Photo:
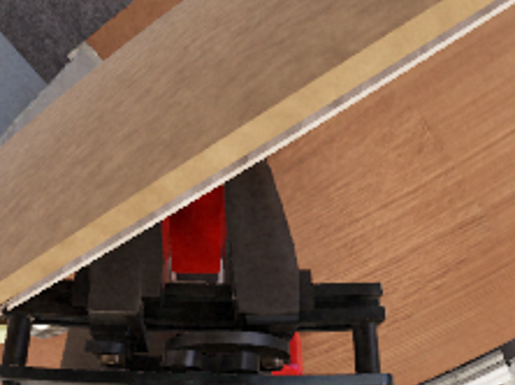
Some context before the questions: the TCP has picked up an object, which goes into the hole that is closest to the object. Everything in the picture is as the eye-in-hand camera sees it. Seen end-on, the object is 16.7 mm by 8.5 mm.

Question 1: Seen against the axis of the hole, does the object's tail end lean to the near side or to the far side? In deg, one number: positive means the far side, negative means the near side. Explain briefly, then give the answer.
If it were straight, the object would be seen about 33° from end-on
It's seen about 36° from end-on
Its tail end leans 36 - 33 = 3° to the far side, so its leading end points to the near side
So: +3

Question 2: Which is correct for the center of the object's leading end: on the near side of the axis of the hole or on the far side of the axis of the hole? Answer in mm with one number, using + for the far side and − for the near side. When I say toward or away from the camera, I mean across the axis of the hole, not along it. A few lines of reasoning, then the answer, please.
Leading end at (196, 264), hole at (195, 270)
Gap along the axis ≈ 11.0 mm
Pushed straight in, it lands at (196, 280)
Its miss has a component of 9.6 px to the near side
Scale that way ≈ 2.29 px/mm
Offset = 9.6 / 2.29 = 4.2 mm
So: -4.2
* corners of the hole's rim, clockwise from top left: (173, 259), (220, 261), (218, 282), (171, 279)
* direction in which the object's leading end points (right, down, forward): [0.05, 0.70, 0.71]
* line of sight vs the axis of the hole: 32°
